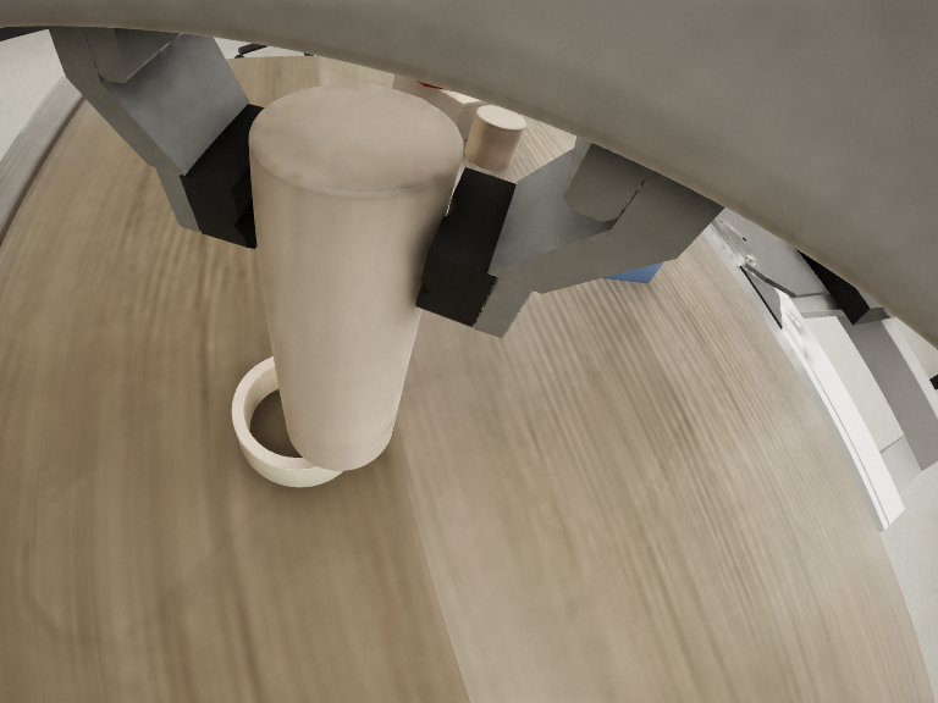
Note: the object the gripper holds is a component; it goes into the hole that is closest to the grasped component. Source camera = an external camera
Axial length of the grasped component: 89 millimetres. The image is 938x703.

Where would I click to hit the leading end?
[340, 422]

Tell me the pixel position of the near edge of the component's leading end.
[343, 472]

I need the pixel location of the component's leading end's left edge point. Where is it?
[286, 423]

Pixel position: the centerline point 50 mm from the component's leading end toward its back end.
[345, 306]

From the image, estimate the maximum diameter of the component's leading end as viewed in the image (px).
106 px

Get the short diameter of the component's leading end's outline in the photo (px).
95 px

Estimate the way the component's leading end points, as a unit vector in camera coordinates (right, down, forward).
[-0.24, 0.56, 0.79]

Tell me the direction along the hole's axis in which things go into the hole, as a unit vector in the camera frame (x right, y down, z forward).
[-0.25, 0.58, 0.77]

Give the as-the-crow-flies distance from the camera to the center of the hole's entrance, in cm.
14.6 cm

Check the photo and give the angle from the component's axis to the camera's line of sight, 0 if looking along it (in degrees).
26 deg

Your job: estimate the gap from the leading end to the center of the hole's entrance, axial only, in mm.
7.0 mm

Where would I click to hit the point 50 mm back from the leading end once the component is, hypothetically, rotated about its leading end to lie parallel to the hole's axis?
[349, 300]

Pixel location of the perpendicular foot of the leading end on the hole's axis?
[297, 394]

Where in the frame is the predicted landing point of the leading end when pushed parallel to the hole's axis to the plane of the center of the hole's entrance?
[339, 433]

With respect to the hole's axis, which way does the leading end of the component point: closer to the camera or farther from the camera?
Farther

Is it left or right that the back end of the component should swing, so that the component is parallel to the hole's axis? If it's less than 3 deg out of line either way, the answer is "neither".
neither

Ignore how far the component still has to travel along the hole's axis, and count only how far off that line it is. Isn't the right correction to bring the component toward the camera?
No
